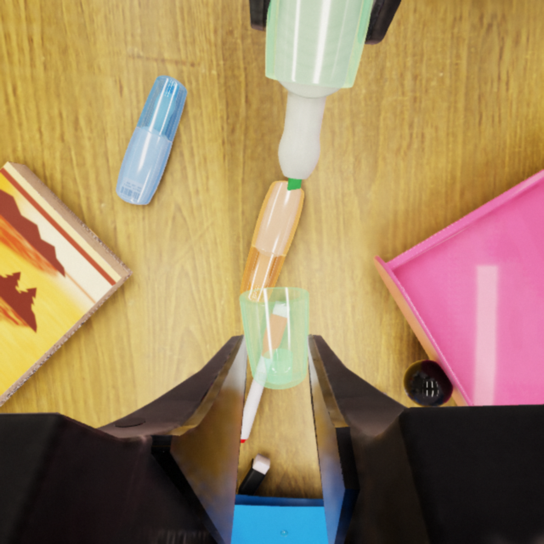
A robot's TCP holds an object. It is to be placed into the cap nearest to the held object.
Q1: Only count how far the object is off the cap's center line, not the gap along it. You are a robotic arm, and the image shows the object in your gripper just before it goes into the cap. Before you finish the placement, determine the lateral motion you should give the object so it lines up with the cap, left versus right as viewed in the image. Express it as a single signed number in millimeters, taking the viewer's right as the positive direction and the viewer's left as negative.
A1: -8.5 mm
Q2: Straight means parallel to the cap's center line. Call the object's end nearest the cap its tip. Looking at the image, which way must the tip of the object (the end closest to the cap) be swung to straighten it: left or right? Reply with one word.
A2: right
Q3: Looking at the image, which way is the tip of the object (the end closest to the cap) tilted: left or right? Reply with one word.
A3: left
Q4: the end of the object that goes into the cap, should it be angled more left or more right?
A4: right
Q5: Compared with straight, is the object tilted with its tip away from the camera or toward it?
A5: It's tilted with its tip away from the camera.
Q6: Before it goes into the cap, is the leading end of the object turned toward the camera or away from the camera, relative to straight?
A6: away
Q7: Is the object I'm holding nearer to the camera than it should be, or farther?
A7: It's farther than it should be.
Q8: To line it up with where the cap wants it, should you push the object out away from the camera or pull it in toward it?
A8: Pull in
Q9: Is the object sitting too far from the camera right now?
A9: Yes
